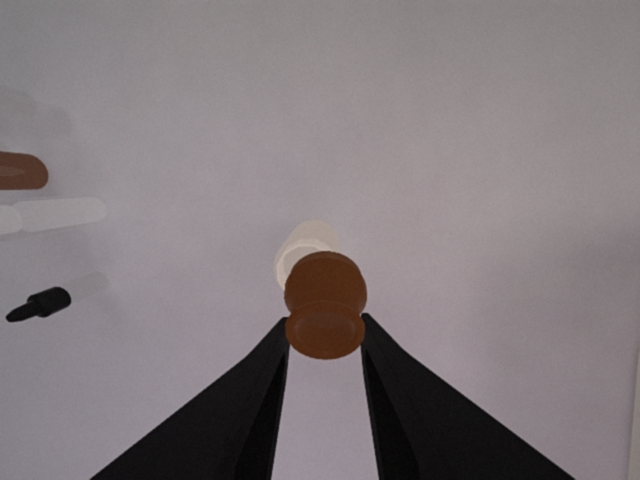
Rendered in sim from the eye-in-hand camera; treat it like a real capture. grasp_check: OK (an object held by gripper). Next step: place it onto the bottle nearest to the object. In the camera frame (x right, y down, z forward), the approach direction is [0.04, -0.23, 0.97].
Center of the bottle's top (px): (307, 273)
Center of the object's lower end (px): (325, 281)
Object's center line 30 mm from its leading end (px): (324, 327)
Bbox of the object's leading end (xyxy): [289, 251, 362, 308]
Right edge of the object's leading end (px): (361, 286)
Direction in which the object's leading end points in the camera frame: [0.03, -0.49, 0.87]
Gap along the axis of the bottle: 8 mm
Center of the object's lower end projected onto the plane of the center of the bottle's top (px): (325, 276)
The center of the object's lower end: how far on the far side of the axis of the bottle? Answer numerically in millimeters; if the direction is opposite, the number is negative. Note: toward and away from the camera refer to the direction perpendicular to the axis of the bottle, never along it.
0
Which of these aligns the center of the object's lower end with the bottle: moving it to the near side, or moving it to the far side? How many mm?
0 mm
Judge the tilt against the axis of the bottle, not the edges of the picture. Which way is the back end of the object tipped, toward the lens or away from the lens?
Away from the lens
